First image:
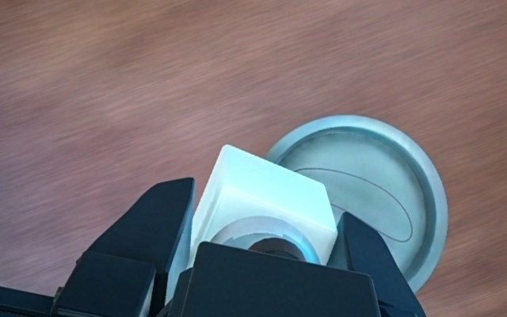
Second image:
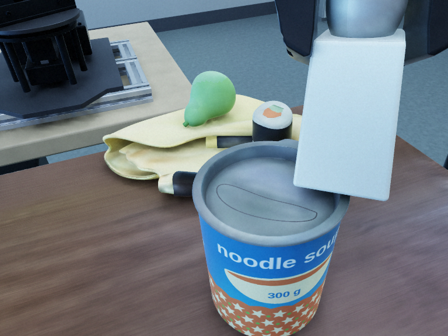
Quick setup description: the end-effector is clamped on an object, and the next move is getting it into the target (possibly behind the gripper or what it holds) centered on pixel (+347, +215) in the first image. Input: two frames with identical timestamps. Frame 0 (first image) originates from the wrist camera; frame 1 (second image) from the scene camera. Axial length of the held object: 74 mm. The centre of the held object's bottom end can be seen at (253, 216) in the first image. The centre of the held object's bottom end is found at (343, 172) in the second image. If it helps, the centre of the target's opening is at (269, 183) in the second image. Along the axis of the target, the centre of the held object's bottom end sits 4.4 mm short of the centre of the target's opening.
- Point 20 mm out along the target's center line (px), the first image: (360, 217)
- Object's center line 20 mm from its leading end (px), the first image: (254, 230)
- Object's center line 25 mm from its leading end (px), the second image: (351, 115)
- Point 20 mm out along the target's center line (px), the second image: (270, 144)
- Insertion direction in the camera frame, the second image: [0.05, 0.79, 0.62]
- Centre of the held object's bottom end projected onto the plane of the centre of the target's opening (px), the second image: (342, 180)
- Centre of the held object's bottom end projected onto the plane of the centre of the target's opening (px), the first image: (252, 215)

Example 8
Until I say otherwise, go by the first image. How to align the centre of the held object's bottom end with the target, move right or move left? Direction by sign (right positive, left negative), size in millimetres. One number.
31

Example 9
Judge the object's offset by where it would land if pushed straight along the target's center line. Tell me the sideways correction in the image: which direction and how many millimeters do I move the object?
Right, 31 mm

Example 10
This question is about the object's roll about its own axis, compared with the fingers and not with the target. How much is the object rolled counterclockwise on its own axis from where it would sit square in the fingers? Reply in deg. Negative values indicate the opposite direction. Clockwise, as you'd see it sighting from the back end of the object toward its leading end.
-10

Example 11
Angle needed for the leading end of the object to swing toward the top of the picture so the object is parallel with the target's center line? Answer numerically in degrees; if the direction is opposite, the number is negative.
-10

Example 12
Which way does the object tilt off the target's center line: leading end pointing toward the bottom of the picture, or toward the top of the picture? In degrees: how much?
10 deg up
